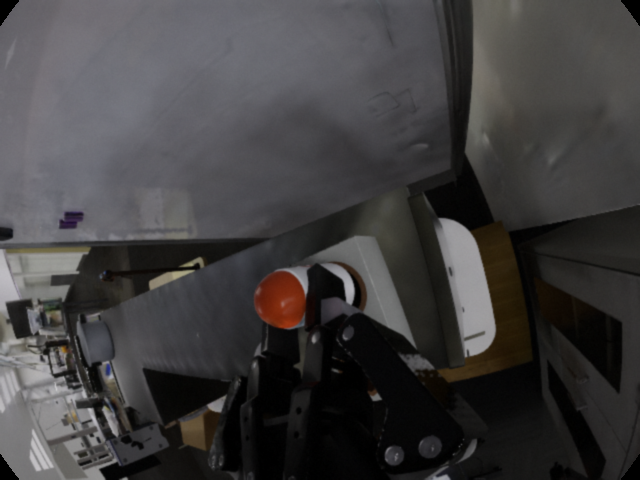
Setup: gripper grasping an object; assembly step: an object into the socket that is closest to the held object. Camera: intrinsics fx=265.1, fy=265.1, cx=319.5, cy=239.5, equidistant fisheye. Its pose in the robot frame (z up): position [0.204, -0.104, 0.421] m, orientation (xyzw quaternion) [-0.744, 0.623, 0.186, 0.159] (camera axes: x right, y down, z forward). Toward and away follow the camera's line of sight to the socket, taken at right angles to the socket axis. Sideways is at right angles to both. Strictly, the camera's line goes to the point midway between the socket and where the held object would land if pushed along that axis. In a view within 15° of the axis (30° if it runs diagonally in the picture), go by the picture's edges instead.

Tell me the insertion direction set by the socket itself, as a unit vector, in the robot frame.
[0.00, 0.00, -1.00]
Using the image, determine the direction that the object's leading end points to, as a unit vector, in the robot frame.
[-0.02, -0.12, -0.99]
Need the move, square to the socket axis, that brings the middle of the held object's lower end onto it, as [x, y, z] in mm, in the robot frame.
[-3.3, -1.6, 0.0]
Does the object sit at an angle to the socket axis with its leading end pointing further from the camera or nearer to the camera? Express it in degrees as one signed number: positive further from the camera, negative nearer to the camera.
-5
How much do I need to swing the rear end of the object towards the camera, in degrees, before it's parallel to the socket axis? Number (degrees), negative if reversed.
5
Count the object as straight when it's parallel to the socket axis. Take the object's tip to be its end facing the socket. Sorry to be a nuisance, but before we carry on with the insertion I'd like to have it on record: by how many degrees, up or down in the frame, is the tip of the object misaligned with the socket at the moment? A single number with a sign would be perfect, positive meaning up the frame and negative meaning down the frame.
-5°
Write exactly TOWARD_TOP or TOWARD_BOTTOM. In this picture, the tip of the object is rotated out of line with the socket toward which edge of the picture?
TOWARD_BOTTOM
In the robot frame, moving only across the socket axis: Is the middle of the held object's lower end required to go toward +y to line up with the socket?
no
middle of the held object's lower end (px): (331, 290)
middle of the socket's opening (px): (335, 294)
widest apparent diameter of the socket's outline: 55 px
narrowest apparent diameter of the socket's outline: 49 px
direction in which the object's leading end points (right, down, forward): [0.57, 0.05, 0.82]
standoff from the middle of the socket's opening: 3.3 mm
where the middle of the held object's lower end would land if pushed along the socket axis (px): (334, 289)
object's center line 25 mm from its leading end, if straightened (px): (312, 297)
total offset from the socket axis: 3.6 mm
